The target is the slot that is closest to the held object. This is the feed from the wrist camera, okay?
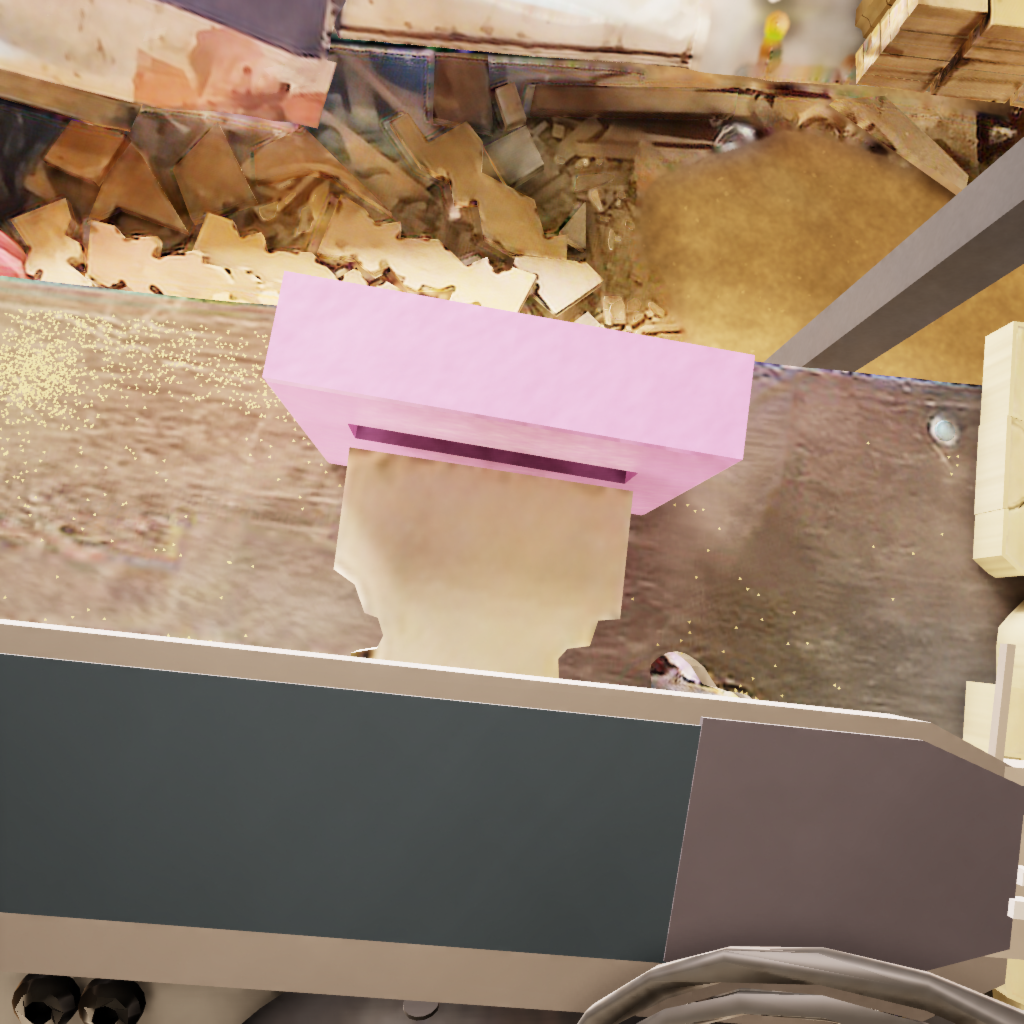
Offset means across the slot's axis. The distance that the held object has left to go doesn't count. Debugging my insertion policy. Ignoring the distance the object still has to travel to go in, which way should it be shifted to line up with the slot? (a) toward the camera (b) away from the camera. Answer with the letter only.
b
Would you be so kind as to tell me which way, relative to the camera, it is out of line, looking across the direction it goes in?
Toward the camera
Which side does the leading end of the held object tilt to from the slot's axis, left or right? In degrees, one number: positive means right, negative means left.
-1
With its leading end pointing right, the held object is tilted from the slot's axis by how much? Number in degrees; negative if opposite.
-1
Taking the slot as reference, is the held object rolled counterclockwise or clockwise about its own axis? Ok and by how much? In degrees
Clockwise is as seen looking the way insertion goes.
0°
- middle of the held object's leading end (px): [491, 473]
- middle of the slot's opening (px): [492, 455]
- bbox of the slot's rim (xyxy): [347, 423, 638, 483]
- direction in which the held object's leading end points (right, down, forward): [0.14, -0.98, 0.16]
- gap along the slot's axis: 0.51 cm
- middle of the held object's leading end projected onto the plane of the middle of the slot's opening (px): [495, 451]
